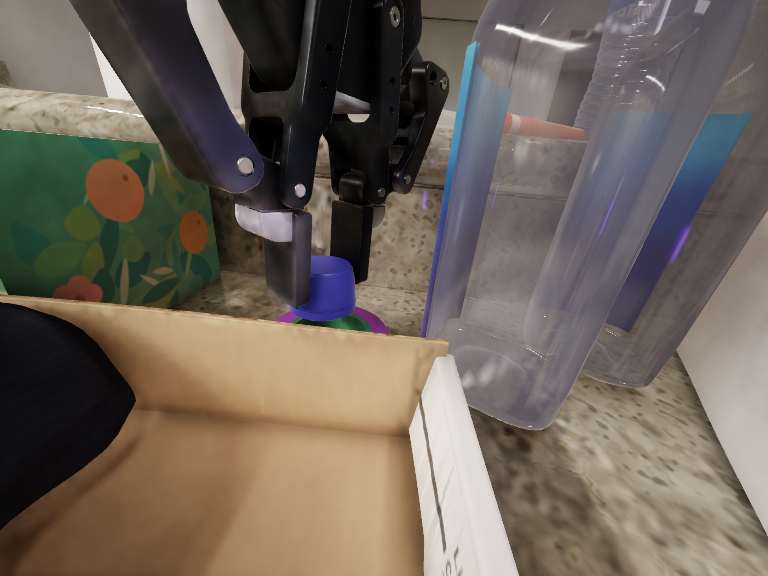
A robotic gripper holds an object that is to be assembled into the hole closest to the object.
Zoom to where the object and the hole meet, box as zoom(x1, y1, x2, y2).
zoom(250, 240, 390, 380)
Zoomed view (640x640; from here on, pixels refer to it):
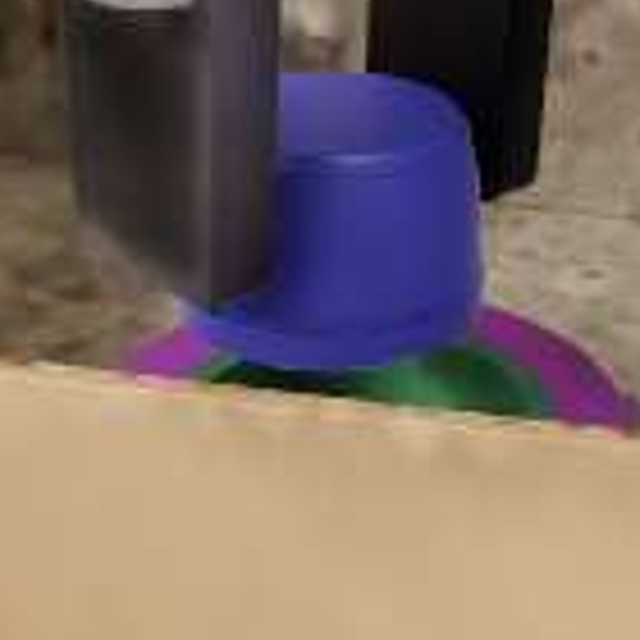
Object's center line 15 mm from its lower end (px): [333, 170]
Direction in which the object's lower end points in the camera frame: [-0.08, 0.91, 0.41]
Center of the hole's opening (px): [362, 413]
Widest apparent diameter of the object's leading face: 305 px
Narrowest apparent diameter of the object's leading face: 141 px
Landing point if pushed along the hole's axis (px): [335, 394]
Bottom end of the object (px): [334, 300]
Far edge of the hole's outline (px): [361, 331]
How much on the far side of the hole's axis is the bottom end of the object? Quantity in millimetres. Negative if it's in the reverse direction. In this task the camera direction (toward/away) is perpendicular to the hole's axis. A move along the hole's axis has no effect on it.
4
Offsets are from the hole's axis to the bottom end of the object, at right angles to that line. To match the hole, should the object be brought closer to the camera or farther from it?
Closer
